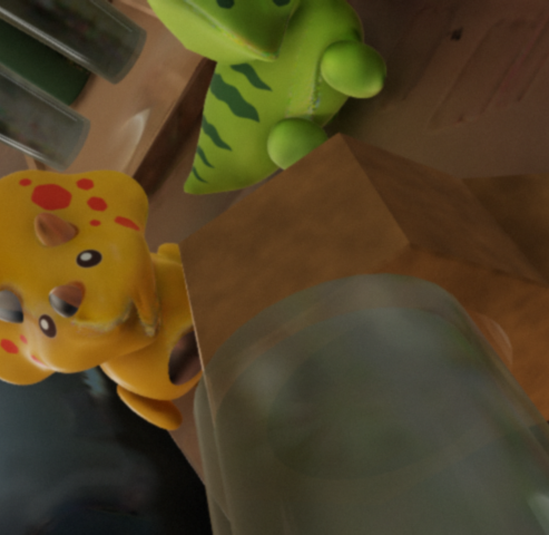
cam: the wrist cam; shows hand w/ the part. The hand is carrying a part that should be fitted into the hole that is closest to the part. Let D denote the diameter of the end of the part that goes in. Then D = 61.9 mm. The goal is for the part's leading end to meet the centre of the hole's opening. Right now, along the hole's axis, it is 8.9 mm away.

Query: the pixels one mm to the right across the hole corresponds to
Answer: 4.1
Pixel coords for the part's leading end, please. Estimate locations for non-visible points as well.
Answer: (338, 384)
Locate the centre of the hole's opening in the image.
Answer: (393, 402)
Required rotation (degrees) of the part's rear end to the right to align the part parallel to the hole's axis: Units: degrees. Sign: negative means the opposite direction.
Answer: -1
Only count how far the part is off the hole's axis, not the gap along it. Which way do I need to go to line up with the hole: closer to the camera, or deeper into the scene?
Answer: Deeper into the scene.
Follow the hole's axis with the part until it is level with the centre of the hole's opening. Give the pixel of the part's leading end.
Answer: (325, 353)
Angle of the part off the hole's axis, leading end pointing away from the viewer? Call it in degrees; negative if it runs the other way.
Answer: -1
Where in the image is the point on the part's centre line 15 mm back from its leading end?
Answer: (363, 444)
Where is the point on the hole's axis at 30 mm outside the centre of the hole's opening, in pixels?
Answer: (445, 513)
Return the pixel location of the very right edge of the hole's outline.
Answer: (512, 350)
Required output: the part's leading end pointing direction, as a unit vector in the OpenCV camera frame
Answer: [-0.28, -0.63, 0.72]
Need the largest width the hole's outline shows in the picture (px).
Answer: 261
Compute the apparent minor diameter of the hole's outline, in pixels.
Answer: 147
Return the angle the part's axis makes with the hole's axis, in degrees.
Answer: 1
